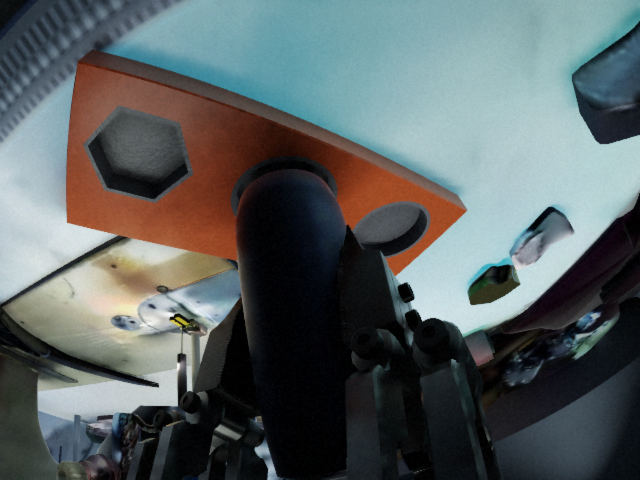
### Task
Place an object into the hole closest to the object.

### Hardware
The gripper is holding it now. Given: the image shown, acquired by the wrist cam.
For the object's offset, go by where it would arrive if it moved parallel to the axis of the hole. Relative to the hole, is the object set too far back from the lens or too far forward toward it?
Too far forward toward the lens, 2.3 mm.

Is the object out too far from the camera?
No

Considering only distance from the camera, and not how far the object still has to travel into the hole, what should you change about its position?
Move it farther from the camera
